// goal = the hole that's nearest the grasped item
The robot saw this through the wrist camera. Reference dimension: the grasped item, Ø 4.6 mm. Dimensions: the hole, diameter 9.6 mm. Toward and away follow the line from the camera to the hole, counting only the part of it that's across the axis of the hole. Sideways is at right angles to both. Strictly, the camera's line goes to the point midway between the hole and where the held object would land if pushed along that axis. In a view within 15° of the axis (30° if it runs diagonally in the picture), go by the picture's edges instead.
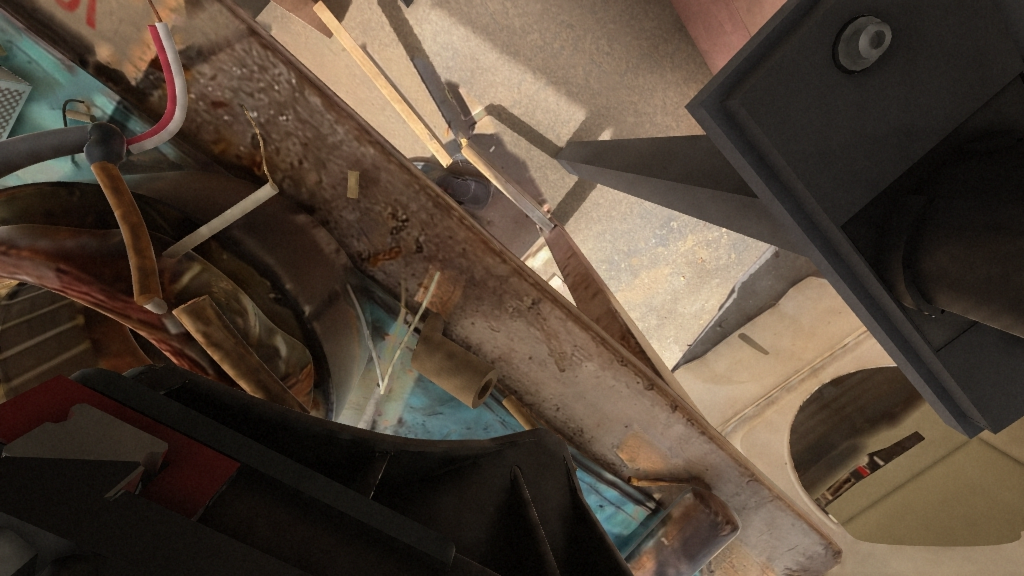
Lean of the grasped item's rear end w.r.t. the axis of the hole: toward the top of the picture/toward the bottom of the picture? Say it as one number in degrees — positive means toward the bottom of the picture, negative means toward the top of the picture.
15

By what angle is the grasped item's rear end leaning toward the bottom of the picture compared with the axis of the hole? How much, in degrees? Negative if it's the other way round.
15

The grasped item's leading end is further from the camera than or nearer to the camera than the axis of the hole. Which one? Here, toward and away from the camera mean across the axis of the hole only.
Further

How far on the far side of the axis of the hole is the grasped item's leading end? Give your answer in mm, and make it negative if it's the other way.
8.3
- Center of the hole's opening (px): [485, 389]
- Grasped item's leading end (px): [506, 399]
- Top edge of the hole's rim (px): [492, 378]
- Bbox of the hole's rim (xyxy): [477, 378, 492, 400]
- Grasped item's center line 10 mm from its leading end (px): [523, 418]
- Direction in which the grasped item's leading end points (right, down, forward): [-0.66, -0.61, 0.43]
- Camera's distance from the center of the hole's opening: 15.6 cm
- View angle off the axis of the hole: 73°
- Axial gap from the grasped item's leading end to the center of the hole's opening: 7.1 mm
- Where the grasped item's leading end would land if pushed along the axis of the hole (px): [492, 389]
